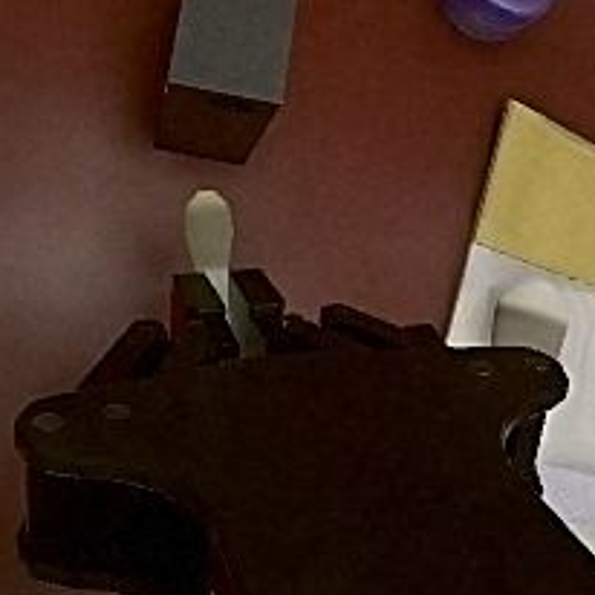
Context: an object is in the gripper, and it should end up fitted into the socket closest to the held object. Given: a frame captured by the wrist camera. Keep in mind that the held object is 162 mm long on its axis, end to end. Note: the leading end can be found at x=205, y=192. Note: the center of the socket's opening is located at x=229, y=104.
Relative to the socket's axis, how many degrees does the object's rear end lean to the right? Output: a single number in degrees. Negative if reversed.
16
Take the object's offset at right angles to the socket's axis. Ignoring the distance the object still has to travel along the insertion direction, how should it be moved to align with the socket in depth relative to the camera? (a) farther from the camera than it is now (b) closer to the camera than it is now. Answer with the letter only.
b
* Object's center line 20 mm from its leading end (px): x=212, y=280
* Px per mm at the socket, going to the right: 4.3
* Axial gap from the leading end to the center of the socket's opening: 20.3 mm
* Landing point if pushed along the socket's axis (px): x=221, y=108
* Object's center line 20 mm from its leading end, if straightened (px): x=187, y=278
